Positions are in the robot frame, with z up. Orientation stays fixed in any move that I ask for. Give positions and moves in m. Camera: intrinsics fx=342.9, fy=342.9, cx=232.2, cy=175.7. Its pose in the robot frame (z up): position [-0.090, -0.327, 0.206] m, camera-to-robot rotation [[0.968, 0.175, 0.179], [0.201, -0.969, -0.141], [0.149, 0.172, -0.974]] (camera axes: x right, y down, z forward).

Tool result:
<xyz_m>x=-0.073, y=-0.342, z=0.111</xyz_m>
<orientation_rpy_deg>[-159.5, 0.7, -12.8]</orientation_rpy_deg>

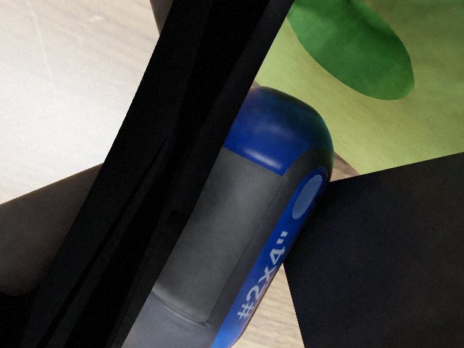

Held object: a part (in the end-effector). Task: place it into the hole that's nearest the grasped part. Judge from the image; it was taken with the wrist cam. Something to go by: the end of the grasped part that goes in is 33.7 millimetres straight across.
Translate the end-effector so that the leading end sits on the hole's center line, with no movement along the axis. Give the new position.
x=-0.072, y=-0.342, z=0.113
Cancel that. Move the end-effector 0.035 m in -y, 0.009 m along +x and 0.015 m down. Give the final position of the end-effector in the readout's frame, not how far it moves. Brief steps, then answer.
Now at x=-0.073, y=-0.342, z=0.111
Move by x=0.009, y=-0.035, z=-0.015
x: -0.073 + 0.009 = -0.064
y: -0.342 - 0.035 = -0.377
z: 0.111 - 0.015 = 0.096
=> x=-0.064, y=-0.377, z=0.096
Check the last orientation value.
[-159.5, 0.7, -12.8]
